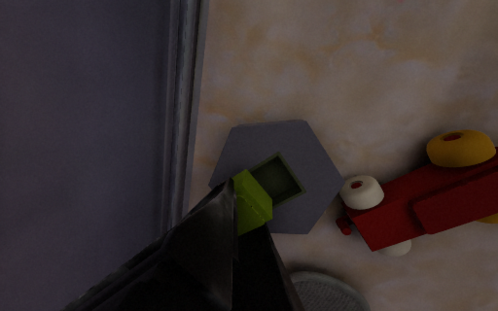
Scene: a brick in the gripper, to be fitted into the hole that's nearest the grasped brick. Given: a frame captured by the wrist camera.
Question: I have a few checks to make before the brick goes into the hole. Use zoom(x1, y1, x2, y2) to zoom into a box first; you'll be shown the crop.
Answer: zoom(170, 100, 340, 270)
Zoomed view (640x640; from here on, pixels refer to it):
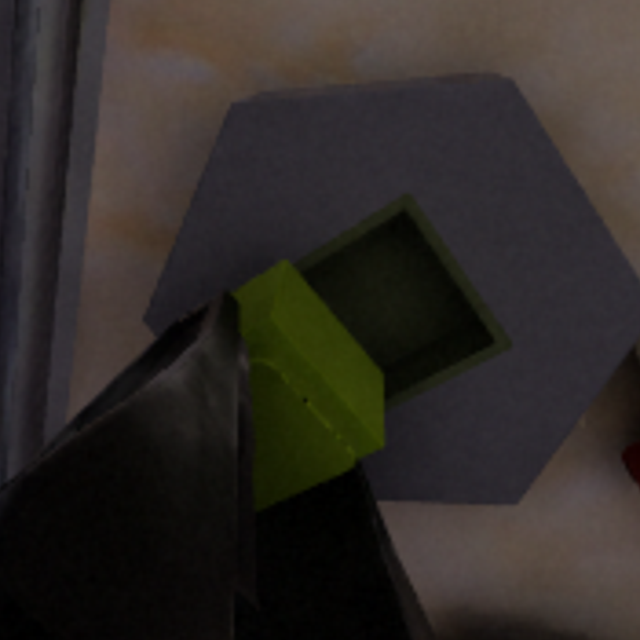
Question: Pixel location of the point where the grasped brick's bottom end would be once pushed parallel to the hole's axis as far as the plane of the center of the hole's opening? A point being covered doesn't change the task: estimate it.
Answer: [278, 340]
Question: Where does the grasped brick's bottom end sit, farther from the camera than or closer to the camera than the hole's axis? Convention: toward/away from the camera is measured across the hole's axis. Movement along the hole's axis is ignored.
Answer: Farther
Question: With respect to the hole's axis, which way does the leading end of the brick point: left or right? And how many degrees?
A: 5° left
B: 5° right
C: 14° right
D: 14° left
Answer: A
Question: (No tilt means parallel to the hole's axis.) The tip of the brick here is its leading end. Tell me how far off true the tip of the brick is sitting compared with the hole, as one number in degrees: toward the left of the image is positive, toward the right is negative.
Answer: 5°
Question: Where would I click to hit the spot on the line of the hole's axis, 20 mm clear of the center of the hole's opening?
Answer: [377, 368]
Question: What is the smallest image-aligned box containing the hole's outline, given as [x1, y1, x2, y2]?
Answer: [269, 208, 496, 413]
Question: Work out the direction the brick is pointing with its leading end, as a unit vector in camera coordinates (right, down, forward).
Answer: [0.11, -0.42, 0.90]
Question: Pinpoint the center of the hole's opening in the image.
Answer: [381, 316]
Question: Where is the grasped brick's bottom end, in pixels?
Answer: [272, 353]
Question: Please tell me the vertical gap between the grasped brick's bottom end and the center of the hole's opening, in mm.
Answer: 5.6
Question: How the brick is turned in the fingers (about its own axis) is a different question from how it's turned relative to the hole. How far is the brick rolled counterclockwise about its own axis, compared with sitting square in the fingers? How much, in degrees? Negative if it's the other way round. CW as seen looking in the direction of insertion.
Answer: 2
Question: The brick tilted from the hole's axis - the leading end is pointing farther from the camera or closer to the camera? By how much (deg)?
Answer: 8° closer
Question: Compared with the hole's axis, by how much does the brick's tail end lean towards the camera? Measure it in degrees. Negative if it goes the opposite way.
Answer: -8
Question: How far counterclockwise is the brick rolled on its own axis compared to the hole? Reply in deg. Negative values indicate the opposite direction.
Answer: 1
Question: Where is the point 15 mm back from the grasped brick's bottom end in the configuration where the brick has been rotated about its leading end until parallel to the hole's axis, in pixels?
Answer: [255, 395]
